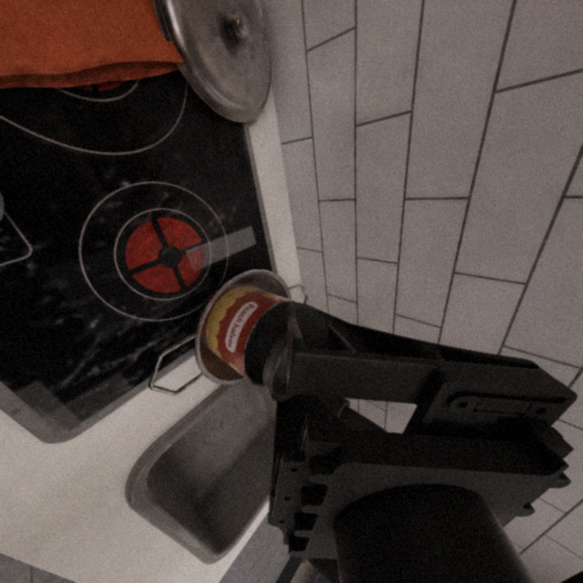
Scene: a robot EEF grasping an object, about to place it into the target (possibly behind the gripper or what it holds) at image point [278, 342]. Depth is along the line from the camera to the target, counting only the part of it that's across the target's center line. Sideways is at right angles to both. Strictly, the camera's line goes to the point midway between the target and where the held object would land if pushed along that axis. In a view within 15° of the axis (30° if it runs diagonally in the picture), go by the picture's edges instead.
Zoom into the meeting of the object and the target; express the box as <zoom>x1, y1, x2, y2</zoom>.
<zoom>210, 250, 380, 420</zoom>
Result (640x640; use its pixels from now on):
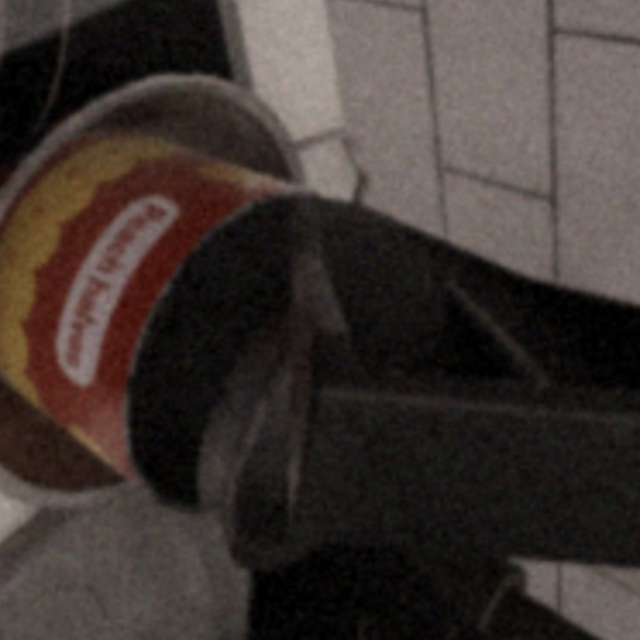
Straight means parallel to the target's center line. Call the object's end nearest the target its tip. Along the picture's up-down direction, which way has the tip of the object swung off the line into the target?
Upward
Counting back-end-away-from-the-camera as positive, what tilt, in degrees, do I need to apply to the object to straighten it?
-7 degrees
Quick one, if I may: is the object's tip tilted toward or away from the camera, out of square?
Toward
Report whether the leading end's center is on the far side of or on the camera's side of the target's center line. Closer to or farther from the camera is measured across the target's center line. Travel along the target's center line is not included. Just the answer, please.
Far side
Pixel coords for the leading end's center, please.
(315, 385)
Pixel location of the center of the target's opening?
(258, 350)
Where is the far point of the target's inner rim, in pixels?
(334, 391)
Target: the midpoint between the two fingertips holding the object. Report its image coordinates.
(307, 343)
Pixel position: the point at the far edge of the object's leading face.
(371, 413)
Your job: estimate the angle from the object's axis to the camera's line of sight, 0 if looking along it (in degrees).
64
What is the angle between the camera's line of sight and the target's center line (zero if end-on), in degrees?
53
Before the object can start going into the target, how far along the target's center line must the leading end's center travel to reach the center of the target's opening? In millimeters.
11 mm
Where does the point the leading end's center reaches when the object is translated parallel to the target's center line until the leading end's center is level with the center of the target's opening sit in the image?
(275, 364)
